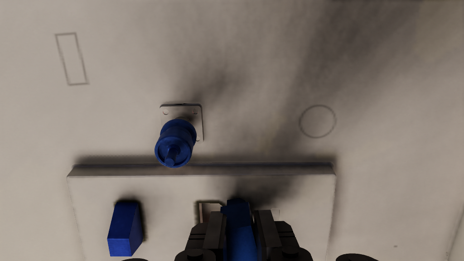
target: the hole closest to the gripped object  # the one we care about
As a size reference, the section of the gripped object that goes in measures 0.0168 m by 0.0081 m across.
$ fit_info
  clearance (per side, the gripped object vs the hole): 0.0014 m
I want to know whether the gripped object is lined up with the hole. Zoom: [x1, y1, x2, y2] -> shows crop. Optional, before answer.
[200, 131, 330, 261]
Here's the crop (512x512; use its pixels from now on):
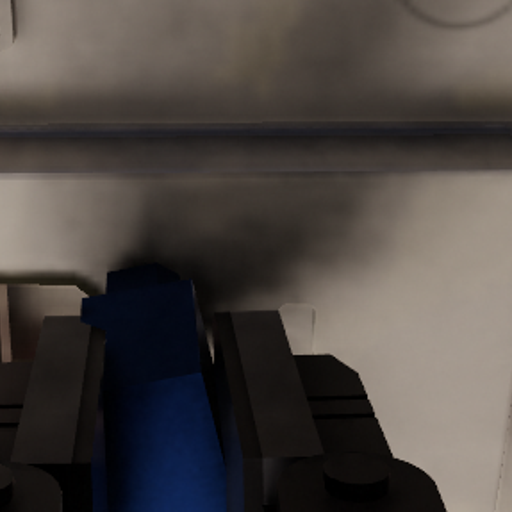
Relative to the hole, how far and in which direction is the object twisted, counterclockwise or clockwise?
It's twisted 12° counterclockwise.
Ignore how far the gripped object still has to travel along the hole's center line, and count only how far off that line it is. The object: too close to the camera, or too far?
Too close
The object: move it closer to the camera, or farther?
Farther
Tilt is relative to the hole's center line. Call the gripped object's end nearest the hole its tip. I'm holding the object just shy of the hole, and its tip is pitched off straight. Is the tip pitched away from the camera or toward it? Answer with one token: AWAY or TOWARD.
AWAY
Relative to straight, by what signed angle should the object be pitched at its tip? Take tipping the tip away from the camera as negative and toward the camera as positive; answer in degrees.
+5°
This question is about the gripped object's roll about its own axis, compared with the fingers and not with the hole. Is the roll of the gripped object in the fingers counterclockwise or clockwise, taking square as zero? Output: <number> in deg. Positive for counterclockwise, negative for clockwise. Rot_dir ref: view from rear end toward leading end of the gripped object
11
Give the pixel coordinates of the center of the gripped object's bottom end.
(156, 328)
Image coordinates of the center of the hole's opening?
(48, 355)
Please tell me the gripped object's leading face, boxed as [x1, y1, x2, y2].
[106, 261, 201, 394]
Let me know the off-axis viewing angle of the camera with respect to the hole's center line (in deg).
39
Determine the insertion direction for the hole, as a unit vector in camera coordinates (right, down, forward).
[0.01, -0.42, 0.91]
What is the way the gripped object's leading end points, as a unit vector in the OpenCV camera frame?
[0.00, -0.33, 0.94]
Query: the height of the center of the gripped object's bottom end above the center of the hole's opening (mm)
2
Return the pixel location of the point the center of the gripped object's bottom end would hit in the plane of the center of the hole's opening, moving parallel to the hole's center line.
(156, 320)
